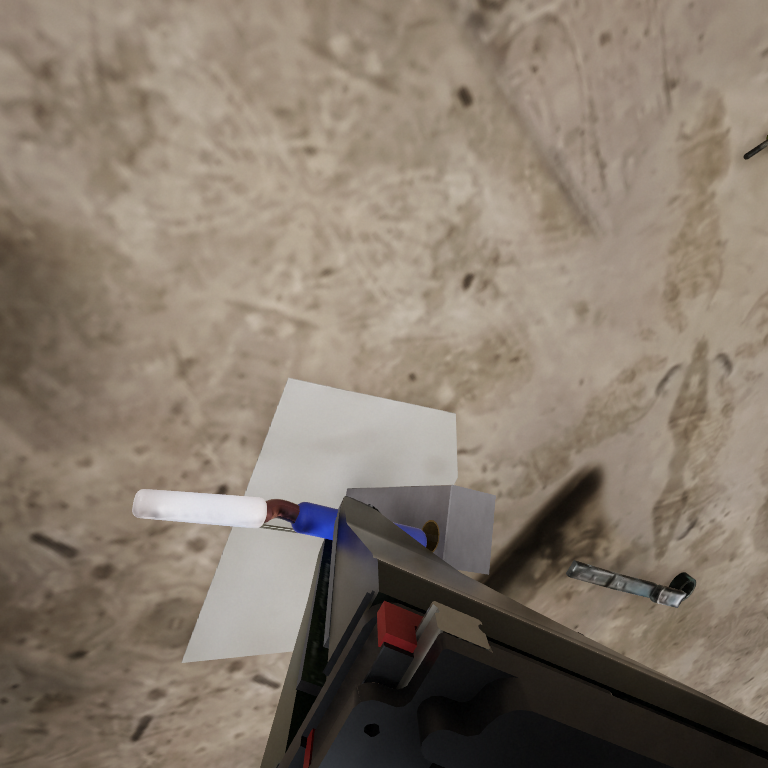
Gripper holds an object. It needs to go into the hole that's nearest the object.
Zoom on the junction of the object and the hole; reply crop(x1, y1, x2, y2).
crop(400, 490, 500, 590)
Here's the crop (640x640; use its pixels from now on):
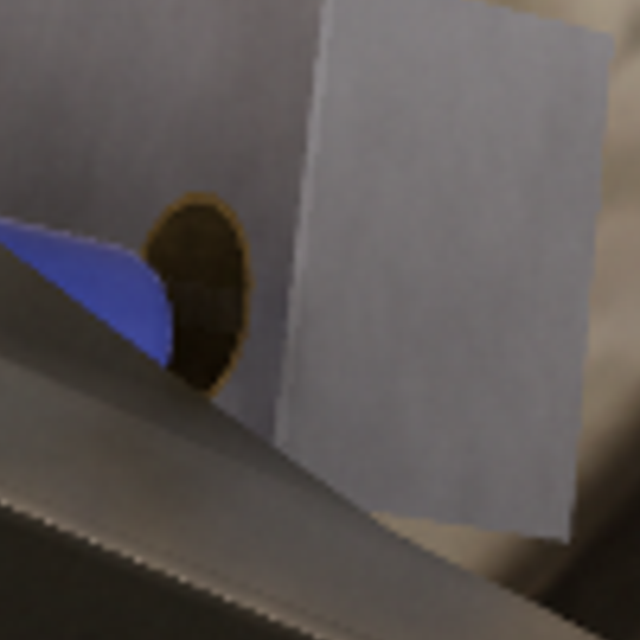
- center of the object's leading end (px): [140, 340]
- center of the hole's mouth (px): [189, 301]
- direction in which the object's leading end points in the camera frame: [0.83, 0.28, 0.48]
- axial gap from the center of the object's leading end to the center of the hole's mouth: 5.6 mm
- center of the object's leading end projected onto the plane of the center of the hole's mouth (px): [220, 354]
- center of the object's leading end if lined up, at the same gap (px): [110, 286]
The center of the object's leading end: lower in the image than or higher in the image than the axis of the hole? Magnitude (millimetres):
2.6 mm lower
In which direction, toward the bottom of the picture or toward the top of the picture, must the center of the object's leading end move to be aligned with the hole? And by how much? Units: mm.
2.6 mm up
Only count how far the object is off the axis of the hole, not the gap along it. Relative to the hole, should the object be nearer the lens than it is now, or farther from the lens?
Farther
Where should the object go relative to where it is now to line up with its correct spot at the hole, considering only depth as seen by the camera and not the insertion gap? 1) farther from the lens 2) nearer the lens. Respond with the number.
1
